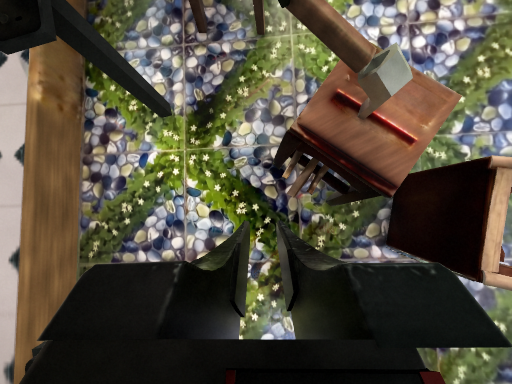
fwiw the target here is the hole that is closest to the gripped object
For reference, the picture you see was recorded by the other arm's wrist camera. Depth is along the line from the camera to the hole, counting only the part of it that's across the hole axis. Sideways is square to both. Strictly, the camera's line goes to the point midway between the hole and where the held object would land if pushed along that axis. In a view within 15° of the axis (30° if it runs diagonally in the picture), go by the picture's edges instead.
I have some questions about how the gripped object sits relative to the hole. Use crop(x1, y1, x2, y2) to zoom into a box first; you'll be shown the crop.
crop(300, 0, 430, 130)
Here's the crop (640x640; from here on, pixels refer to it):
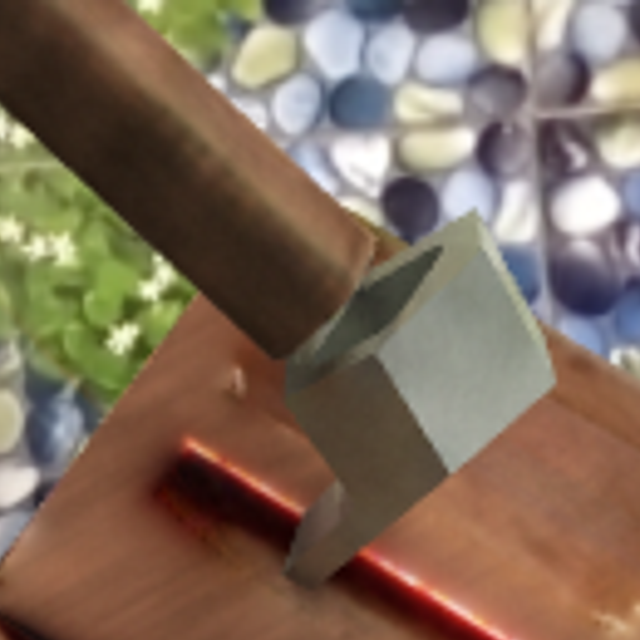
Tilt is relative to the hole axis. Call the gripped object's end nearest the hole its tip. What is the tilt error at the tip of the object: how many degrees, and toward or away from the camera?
8.7° toward the camera
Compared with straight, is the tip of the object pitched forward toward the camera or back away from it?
The tip is pitched forward toward the camera.
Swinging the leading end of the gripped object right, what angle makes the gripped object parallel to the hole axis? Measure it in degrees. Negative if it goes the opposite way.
-9.6
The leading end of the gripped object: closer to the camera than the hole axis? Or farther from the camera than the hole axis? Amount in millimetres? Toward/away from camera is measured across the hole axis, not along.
Hard to tell from this view: probably between 4.0 mm closer and 13.0 mm farther. A closer look or another angle would help.
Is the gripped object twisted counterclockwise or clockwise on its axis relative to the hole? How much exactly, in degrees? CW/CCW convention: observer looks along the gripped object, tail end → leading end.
Counterclockwise, 14.8°
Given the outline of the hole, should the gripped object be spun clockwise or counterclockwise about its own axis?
Clockwise
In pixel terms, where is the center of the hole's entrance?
(373, 308)
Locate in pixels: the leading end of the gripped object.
(330, 308)
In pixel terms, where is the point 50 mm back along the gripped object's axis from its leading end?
(204, 187)
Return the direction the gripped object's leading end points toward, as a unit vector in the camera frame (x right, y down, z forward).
[0.81, 0.57, 0.14]
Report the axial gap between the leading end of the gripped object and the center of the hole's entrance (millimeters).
8.4 mm
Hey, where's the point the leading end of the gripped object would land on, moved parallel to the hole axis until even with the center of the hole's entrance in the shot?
(344, 331)
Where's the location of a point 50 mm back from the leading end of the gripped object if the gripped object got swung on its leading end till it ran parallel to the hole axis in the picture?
(233, 156)
